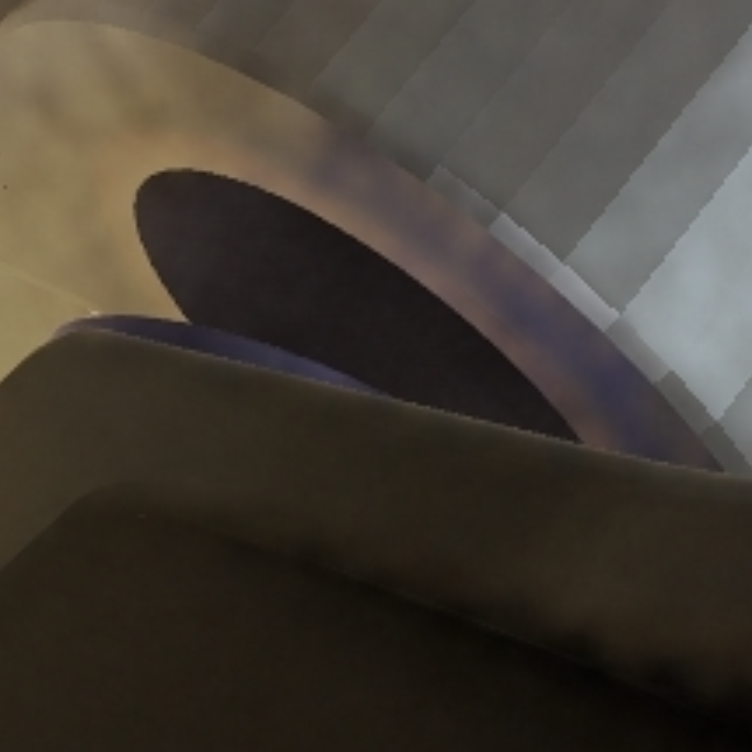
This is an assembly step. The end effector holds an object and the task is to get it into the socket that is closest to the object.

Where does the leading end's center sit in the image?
[300, 454]
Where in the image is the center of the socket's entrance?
[375, 383]
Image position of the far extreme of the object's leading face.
[252, 519]
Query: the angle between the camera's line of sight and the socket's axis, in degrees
72°
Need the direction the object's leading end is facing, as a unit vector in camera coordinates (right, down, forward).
[0.37, -0.86, 0.35]
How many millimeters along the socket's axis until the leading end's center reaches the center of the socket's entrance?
4 mm
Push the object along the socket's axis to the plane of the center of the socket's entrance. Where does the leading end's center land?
[381, 354]
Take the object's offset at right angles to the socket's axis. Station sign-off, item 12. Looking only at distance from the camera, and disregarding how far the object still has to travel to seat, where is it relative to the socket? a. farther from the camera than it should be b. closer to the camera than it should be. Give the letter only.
b
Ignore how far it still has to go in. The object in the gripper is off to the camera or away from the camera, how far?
To the camera, 3 mm.
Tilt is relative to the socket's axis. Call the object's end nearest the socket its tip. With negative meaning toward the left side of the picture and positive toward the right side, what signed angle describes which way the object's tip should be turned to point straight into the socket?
+15°
